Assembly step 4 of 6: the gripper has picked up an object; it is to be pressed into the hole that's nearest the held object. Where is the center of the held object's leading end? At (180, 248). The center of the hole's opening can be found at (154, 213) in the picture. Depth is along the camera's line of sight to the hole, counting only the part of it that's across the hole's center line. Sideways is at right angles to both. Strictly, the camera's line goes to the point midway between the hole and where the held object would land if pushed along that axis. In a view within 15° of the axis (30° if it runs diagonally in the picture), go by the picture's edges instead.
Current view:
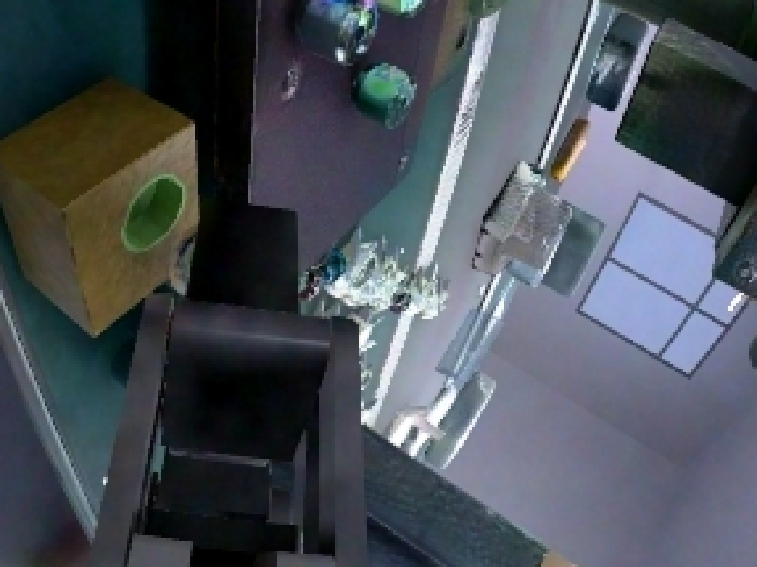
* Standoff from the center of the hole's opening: 10.2 mm
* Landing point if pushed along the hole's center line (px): (153, 229)
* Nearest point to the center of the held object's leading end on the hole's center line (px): (182, 232)
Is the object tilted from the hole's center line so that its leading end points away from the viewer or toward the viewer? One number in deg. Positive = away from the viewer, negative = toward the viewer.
-4
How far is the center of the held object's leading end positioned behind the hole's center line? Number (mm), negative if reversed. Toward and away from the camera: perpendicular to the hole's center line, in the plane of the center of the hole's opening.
4.0
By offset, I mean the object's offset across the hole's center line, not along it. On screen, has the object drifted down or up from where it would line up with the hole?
Down
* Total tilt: 4°
